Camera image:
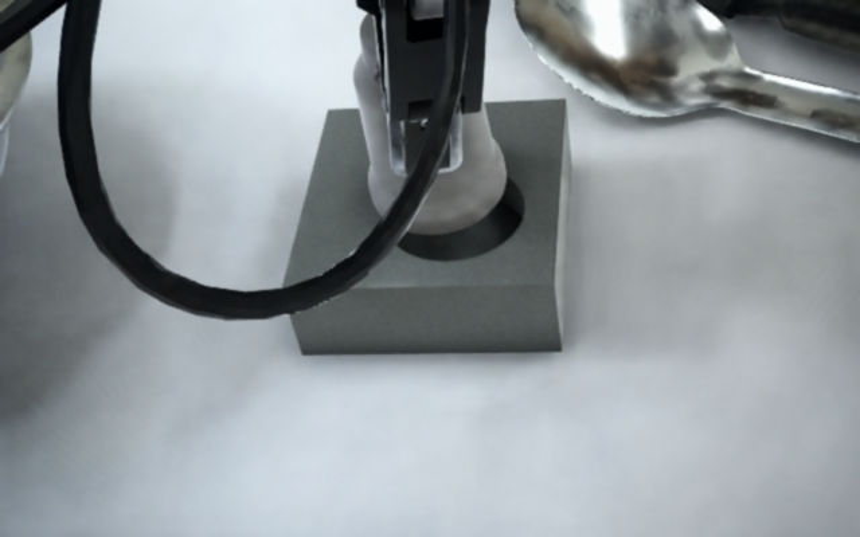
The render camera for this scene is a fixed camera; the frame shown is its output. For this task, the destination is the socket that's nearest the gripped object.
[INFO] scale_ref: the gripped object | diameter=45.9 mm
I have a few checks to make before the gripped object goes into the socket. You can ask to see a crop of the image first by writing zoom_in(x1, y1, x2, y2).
zoom_in(270, 20, 570, 320)
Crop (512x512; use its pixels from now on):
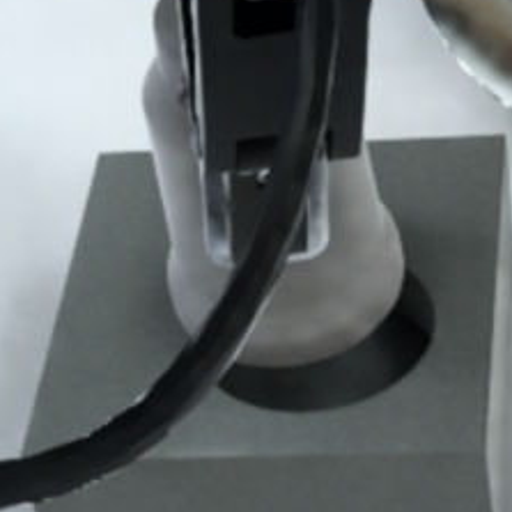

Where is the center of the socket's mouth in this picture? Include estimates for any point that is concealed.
[314, 327]

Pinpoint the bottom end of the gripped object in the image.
[288, 281]

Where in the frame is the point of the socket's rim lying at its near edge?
[329, 410]

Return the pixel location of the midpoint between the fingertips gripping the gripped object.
[252, 167]

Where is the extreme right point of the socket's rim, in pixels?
[434, 305]

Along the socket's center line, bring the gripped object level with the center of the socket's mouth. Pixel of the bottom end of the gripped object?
[292, 301]

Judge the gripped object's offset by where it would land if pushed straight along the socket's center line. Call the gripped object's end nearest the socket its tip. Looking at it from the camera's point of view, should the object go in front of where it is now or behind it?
front

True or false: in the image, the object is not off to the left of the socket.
False

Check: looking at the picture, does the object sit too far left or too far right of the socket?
Too far left

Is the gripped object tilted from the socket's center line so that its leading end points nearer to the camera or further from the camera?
Further

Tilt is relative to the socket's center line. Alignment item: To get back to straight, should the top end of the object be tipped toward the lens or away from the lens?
The top end should be tipped 6° away from the lens.

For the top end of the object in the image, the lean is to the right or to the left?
left
